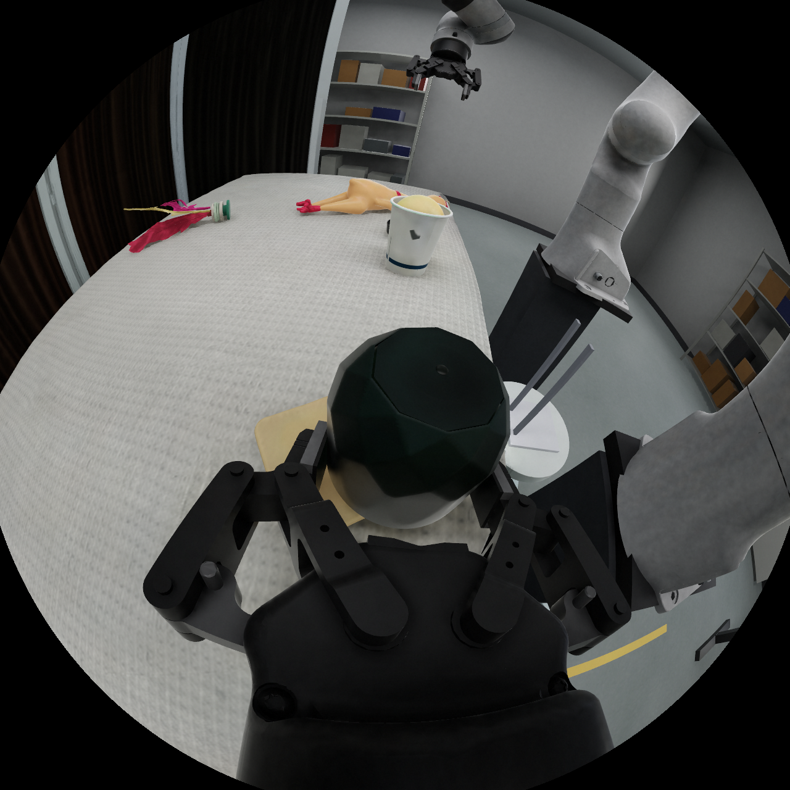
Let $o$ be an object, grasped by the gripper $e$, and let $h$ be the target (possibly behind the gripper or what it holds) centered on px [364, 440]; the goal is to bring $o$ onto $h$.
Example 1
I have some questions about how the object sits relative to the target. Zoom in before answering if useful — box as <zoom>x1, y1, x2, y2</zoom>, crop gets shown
<zoom>130, 280, 560, 710</zoom>
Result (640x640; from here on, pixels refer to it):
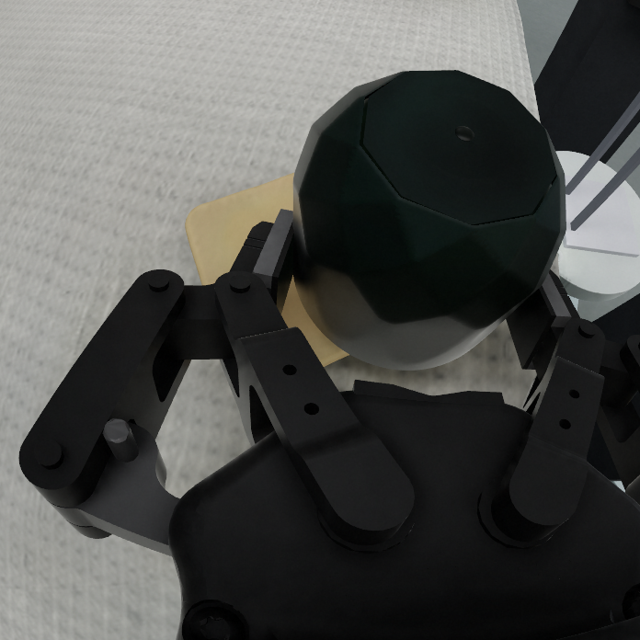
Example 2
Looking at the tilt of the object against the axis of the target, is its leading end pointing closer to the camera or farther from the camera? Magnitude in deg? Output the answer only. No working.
1° closer
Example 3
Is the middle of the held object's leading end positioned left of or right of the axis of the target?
Right
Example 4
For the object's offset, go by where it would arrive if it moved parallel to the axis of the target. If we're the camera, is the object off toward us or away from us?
toward us
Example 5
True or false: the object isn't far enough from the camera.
True
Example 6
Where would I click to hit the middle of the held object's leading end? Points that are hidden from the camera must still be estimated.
[403, 261]
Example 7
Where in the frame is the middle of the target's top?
[349, 238]
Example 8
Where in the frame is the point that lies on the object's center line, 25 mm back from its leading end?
[420, 226]
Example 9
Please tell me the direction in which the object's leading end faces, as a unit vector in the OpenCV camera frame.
[-0.18, 0.60, 0.78]
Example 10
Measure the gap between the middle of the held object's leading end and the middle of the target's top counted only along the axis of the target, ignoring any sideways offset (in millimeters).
9.8
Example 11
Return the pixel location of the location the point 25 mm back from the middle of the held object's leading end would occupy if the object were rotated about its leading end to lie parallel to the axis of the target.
[420, 227]
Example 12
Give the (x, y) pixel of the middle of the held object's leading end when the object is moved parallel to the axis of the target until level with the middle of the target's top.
[398, 272]
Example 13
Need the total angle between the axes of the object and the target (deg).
1
